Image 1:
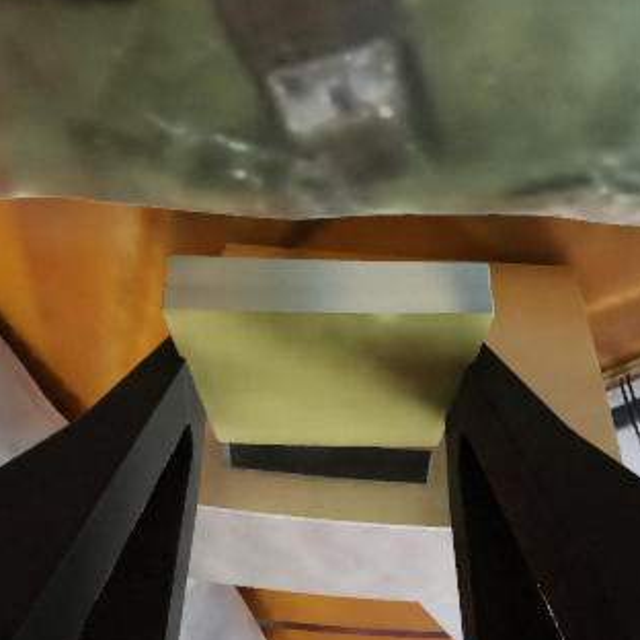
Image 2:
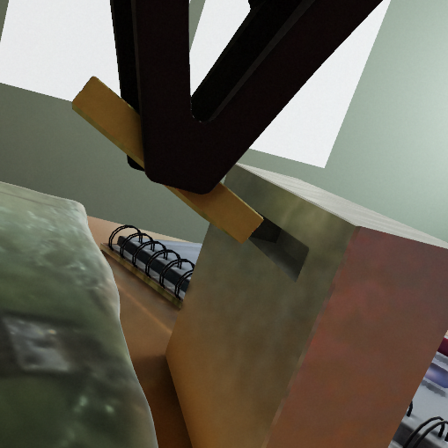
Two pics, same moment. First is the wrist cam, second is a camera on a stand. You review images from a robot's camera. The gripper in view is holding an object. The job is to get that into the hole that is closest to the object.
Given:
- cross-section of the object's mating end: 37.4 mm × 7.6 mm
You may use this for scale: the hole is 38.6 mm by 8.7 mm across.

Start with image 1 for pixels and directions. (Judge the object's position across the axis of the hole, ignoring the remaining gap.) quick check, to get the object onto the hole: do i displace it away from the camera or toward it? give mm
away from the camera, 2.8 mm
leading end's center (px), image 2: (229, 218)
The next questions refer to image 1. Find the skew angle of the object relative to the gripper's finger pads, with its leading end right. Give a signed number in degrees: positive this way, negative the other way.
1
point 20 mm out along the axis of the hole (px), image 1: (328, 384)
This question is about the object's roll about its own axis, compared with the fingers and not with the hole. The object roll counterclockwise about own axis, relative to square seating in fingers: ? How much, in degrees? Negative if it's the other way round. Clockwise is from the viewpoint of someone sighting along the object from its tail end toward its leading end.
0
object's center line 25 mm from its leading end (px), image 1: (328, 372)
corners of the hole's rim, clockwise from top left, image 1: (227, 433), (431, 450), (431, 486), (218, 467)
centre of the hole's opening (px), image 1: (326, 460)
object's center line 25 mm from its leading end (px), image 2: (158, 158)
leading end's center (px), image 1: (328, 426)
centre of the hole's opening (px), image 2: (272, 240)
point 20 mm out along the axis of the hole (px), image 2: (200, 222)
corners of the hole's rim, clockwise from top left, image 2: (254, 208), (309, 248), (295, 283), (244, 235)
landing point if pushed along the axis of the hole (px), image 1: (326, 472)
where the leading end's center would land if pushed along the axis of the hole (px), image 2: (275, 230)
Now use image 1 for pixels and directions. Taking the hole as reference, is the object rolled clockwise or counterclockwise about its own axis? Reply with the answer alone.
counterclockwise
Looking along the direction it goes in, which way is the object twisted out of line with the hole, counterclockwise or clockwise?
It's twisted 5° counterclockwise out of line.
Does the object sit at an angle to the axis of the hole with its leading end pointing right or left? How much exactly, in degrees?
0 degrees
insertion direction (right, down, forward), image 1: [-0.04, 0.89, 0.45]
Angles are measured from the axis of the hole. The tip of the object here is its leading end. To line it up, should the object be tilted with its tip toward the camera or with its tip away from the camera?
Tilt it 25° with its tip toward the camera.
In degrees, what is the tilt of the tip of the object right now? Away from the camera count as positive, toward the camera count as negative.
+25°
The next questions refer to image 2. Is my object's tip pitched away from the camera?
Yes.
